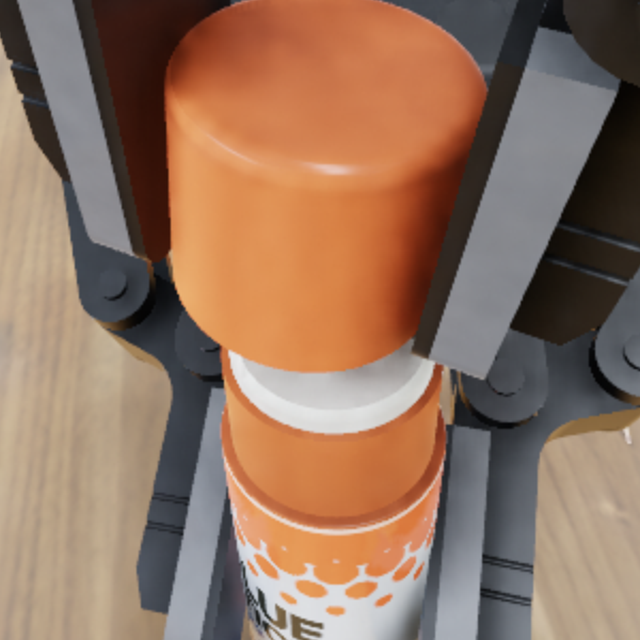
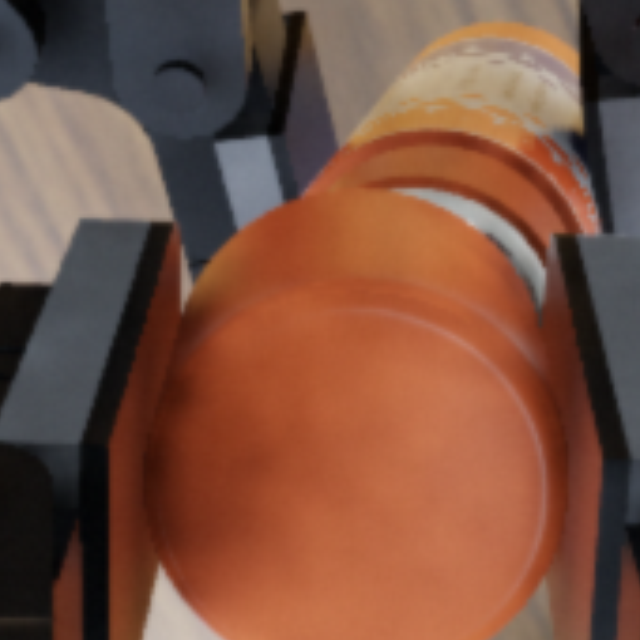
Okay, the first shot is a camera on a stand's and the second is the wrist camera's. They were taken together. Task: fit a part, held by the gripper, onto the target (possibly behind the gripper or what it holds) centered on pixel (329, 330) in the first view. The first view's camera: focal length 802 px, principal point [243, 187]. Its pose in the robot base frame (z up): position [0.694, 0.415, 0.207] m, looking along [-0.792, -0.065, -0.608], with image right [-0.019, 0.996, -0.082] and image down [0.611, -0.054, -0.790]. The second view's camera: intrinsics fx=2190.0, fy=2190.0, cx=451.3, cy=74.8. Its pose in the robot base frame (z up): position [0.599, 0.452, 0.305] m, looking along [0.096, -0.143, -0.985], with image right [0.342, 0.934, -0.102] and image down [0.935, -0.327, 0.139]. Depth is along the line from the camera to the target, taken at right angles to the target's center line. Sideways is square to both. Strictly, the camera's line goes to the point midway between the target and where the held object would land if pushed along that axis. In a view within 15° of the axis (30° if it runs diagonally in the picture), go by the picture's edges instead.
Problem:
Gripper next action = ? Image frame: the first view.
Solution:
Swing the part's rear end 6 degrees left and 5 degrees away from the camera, pivoting on its leading end. Shift the part 2.5 mm right and 1.0 mm toward the camera. Then slide it straight on.
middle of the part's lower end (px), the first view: [304, 262]
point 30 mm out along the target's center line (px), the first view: [323, 97]
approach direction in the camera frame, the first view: [0.08, 0.79, 0.61]
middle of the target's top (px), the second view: [410, 337]
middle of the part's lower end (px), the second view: [359, 367]
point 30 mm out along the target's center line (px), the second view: [354, 456]
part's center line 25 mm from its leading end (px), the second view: [357, 495]
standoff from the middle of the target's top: 9.5 mm
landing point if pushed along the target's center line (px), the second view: [377, 334]
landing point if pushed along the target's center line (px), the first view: [307, 324]
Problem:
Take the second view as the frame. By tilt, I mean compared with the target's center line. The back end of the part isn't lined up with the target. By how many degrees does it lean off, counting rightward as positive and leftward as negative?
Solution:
+8°
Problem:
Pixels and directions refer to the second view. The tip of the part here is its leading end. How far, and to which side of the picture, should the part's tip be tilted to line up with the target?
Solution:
8° to the right
